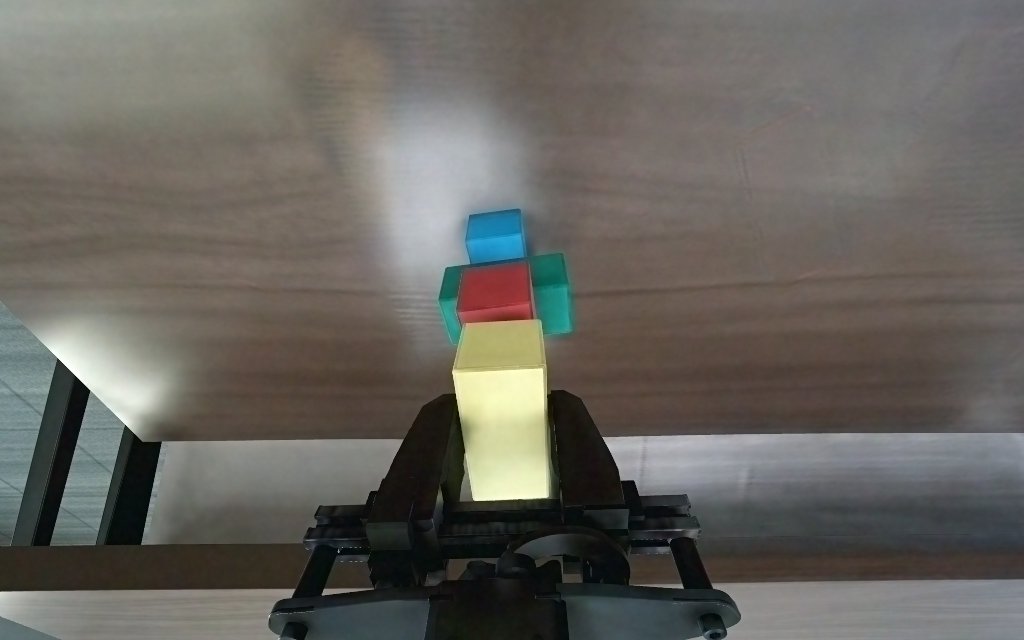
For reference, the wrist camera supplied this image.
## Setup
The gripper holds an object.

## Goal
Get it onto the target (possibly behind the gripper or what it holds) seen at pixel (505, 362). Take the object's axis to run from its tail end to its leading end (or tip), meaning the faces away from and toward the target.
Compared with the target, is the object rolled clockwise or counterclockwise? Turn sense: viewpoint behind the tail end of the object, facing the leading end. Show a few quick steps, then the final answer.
Across its leading end, its midline runs from (471, 389) to (542, 386)
Matched to the target, that would run from (471, 392) to (542, 383)
So it's rolled about 5° clockwise
So: clockwise
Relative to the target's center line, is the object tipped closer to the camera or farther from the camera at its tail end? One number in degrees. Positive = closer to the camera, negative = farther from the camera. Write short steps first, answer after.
If it were straight, the object would be seen about 49° from end-on
It's seen about 39° from end-on
Its tail end leans 49 - 39 = 10° closer to the camera, so its leading end points farther from the camera
So: 10
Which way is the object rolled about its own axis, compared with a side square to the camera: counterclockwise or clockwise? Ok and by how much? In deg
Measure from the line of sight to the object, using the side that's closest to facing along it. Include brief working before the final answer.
Across its leading end, its midline runs from (471, 389) to (542, 386)
Square to the camera, that would run from (470, 387) to (542, 388)
So it's rolled about 4° counterclockwise
So: counterclockwise, 4 deg
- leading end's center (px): (506, 387)
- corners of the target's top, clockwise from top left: (453, 310), (531, 301), (547, 405), (484, 411)
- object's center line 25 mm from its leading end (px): (506, 434)
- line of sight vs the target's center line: 46 deg
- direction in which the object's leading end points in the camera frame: [-0.01, -0.50, 0.87]
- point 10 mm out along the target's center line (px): (505, 380)
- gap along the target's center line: 13.5 mm
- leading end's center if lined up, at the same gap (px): (505, 387)
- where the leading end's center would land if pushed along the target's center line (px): (507, 363)
